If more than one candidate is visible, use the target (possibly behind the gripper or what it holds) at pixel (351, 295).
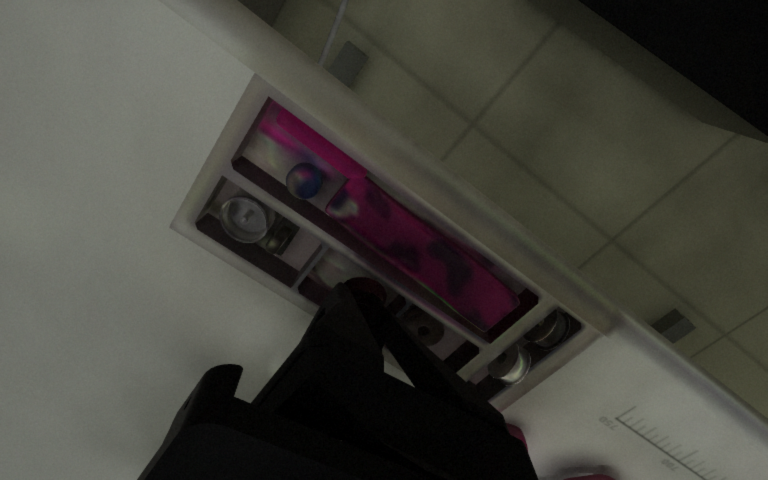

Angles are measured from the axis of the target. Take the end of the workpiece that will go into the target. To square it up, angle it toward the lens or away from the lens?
Away from the lens

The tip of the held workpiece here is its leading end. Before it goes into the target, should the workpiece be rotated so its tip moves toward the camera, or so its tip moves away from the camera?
It should be rotated so its tip moves away from the camera.

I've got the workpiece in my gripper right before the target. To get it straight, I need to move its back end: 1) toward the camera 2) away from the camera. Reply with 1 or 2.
1

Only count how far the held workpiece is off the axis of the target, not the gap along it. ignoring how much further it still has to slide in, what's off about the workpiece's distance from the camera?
it's too close

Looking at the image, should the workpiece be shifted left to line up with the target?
Yes

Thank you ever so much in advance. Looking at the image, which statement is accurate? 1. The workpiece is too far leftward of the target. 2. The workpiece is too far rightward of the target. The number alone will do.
2
